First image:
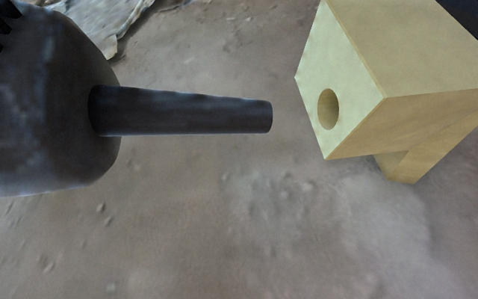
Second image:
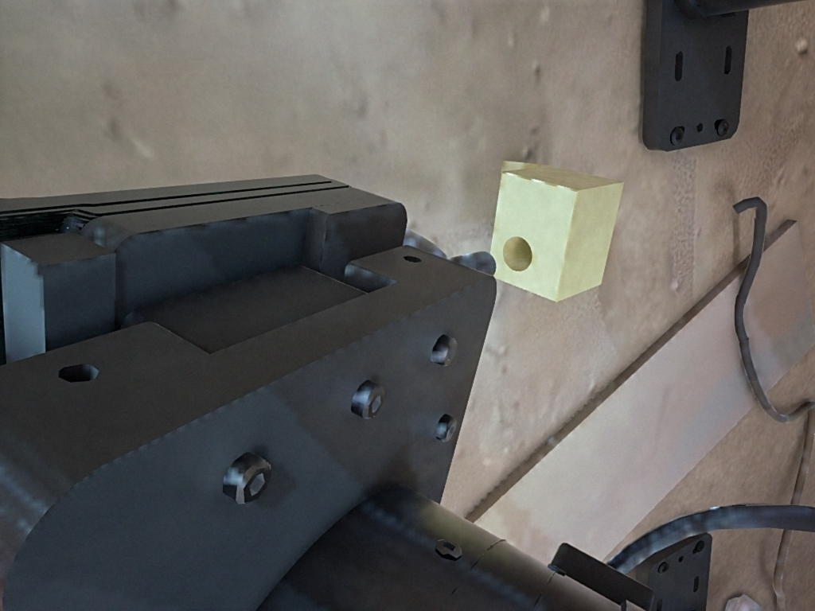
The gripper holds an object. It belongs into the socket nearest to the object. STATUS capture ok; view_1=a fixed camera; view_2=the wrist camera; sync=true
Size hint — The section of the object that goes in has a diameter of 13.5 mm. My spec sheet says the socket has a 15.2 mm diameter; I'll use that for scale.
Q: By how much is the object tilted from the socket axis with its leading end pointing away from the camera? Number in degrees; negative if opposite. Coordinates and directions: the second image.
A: +9.3
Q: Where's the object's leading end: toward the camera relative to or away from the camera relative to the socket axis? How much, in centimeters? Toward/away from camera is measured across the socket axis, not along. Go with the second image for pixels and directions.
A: away, 0.03 cm
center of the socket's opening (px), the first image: (327, 109)
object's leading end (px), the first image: (268, 117)
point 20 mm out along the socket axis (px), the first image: (274, 115)
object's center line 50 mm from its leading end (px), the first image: (116, 111)
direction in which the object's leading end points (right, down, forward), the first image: [0.98, 0.01, 0.18]
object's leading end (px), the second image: (484, 265)
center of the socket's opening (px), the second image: (517, 254)
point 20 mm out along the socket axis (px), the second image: (488, 262)
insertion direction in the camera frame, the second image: [0.71, -0.22, 0.67]
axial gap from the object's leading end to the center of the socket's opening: 2.24 cm
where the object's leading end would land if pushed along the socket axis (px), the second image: (517, 255)
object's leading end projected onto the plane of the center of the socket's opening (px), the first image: (327, 111)
